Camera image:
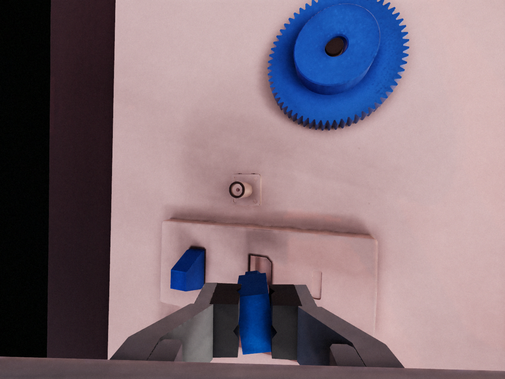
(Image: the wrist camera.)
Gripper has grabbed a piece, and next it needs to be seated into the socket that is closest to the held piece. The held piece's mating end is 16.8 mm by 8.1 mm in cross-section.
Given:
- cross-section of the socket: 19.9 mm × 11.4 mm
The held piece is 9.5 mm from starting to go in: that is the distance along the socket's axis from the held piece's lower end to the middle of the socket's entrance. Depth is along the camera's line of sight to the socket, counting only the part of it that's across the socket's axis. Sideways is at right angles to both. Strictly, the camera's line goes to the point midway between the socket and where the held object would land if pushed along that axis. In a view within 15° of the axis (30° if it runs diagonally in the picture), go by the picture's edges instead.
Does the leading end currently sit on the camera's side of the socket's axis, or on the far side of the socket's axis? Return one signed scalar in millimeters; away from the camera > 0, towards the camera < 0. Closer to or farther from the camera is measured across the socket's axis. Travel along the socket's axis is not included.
+1.5

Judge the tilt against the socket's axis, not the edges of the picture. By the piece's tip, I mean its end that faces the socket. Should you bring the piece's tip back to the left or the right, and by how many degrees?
The right, 14°

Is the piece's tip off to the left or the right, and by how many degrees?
The left, 14°

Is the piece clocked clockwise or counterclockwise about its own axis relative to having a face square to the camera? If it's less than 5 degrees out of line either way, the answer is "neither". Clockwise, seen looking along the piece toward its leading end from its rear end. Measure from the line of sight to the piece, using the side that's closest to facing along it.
counterclockwise

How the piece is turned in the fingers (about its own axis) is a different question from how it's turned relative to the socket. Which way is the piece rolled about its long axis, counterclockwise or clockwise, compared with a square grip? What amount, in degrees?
8 degrees counterclockwise

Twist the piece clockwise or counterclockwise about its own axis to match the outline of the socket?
clockwise

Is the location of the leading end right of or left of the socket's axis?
right
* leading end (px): (255, 287)
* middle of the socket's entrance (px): (260, 275)
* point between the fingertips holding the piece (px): (255, 299)
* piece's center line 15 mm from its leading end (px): (255, 306)
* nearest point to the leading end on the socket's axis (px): (255, 284)
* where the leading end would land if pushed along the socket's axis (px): (260, 279)
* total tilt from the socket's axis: 15 degrees
